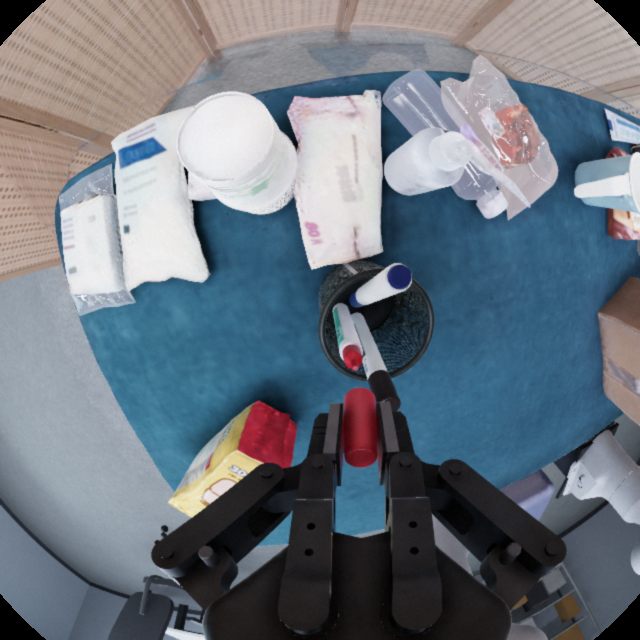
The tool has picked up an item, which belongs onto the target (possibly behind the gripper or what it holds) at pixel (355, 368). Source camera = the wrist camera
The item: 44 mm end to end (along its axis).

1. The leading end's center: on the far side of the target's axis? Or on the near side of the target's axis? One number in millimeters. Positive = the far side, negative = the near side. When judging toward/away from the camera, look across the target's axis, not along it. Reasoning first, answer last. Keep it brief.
Leading end at (359, 400), target at (355, 368)
Gap along the axis ≈ 27.7 mm
Pushed straight on, it lands at (352, 375)
Its miss has a component of 6.4 px to the far side
Scale that way ≈ 1.36 px/mm
Offset = 6.4 / 1.36 = 4.7 mm
=> 4.7
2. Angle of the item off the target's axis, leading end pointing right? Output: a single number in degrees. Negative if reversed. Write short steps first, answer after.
Leading end at (359, 400)
30 mm back along its center line: (360, 437)
If it were straight, that would be at (369, 435)
The difference has a component of 9.4 px left
At about 2.15 px/mm, that's 9.4 / 2.15 = 4.4 mm
Its rear end leans asin(4.4 / 30) = 8° that way, so its leading end points right
=> 8
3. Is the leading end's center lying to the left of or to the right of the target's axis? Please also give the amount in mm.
Left, 3.4 mm
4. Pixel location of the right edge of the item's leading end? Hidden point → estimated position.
(375, 396)
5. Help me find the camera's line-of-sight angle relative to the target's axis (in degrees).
30°
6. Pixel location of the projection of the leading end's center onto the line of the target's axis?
(363, 391)
